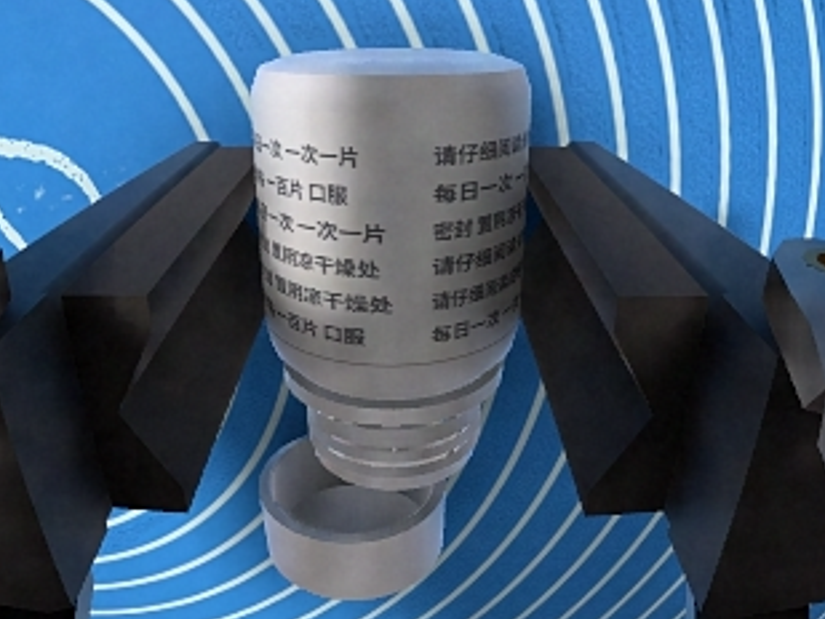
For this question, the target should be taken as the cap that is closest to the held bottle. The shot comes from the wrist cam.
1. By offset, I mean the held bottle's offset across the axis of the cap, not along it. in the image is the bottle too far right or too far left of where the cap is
too far right

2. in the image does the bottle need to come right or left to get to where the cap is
left

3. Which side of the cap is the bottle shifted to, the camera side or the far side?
The camera side, 4 mm.

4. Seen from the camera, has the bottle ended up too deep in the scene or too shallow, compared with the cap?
Too shallow
